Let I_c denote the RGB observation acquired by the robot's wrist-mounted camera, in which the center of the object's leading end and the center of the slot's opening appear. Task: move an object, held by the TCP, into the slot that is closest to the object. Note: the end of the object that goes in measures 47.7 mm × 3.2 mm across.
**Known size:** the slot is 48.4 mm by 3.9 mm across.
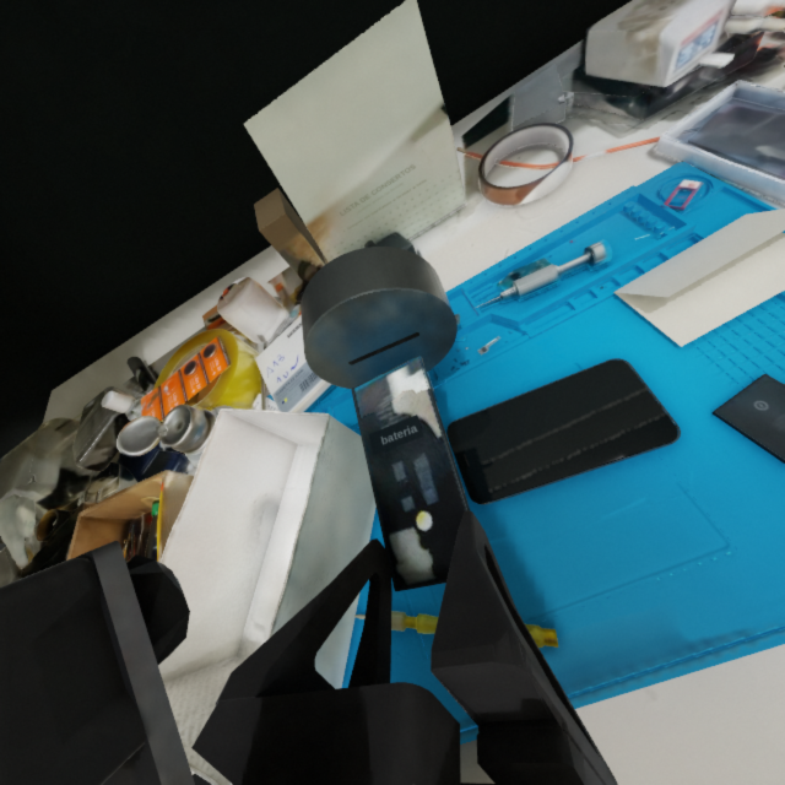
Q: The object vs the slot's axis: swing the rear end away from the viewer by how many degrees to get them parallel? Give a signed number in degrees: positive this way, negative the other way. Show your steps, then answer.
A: If it were straight, the object would be seen about 56° from end-on
It's seen about 65° from end-on
Its rear end leans 65 - 56 = 9° away from the viewer, so its leading end points toward the viewer
So: -9
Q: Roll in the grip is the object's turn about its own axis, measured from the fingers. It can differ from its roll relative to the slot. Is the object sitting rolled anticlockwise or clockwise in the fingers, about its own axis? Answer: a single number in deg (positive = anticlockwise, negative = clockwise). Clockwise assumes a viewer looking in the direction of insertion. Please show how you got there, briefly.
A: Across its leading end, its midline runs from (352, 387) to (419, 355)
Square in the fingers, that would run from (352, 387) to (419, 356)
So it's rolled about 0°
So: 0
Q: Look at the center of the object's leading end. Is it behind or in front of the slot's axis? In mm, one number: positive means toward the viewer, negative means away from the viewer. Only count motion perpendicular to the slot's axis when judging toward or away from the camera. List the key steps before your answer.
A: Leading end at (384, 372), slot at (383, 349)
Gap along the axis ≈ 20.1 mm
Pushed straight in, it lands at (378, 345)
Its miss has a component of 4.4 px toward the viewer
Scale that way ≈ 1.01 px/mm
Offset = 4.4 / 1.01 = 4.4 mm
So: 4.4
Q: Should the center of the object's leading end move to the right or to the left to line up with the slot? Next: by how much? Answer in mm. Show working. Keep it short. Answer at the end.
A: Leading end at (384, 372), slot at (383, 349)
Gap along the axis ≈ 20.1 mm
Pushed straight in, it lands at (378, 345)
Its miss has a component of 4.0 px to the left
Scale that way ≈ 1.63 px/mm
Offset = 4.0 / 1.63 = 2.5 mm
So: Right, 2.5 mm
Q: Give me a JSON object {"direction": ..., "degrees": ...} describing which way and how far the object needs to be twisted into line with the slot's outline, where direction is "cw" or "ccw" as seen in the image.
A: {"direction": "cw", "degrees": 9}
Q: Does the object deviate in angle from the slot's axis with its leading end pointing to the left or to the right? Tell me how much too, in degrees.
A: Left, 1°
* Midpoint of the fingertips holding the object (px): (425, 535)
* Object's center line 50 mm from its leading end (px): (406, 456)
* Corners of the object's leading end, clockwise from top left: (351, 387), (418, 354), (420, 356), (354, 388)
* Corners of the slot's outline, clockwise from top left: (347, 362), (418, 331), (420, 335), (350, 365)
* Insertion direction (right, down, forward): [-0.20, -0.84, 0.50]
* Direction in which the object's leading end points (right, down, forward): [-0.24, -0.90, 0.37]
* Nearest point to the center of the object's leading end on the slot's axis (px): (389, 375)
